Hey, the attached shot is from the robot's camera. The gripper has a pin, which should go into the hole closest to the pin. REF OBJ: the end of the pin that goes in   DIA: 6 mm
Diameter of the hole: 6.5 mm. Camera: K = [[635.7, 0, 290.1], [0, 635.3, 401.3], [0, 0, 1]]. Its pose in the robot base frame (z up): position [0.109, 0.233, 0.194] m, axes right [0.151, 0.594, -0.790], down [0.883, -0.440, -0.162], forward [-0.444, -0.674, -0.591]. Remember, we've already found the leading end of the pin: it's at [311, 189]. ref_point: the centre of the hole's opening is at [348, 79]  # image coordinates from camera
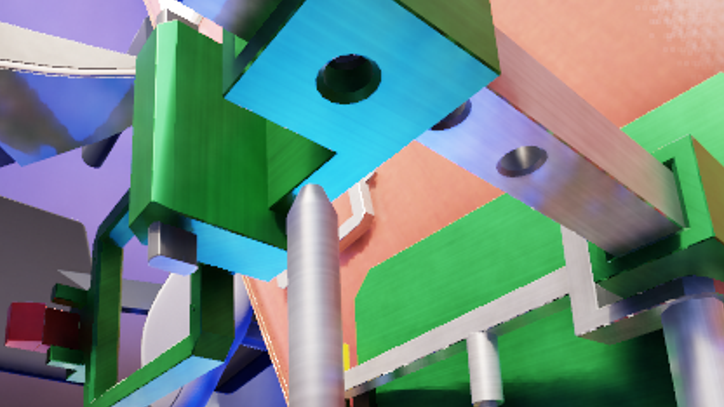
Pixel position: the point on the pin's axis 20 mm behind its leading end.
[315, 347]
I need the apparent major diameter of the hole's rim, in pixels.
54 px
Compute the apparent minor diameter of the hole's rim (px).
40 px
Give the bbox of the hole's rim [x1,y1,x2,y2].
[322, 58, 374, 98]
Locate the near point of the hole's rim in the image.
[347, 58]
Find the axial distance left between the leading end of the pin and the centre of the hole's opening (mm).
18 mm
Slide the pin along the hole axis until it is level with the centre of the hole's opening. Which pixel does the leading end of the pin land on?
[305, 65]
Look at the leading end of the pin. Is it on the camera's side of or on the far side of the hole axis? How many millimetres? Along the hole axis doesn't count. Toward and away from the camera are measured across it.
camera's side, 3 mm
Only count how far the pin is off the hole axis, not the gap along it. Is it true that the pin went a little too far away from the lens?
No
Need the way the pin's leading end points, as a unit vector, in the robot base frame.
[-0.97, 0.22, -0.01]
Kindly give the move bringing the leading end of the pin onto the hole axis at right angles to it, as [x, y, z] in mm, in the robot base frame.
[0.2, 1.4, -6.0]
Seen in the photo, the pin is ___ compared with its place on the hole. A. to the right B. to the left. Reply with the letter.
B
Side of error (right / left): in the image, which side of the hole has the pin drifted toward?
Left
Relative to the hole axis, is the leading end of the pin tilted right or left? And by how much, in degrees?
right, 1°
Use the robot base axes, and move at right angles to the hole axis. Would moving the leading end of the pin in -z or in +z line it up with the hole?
-z
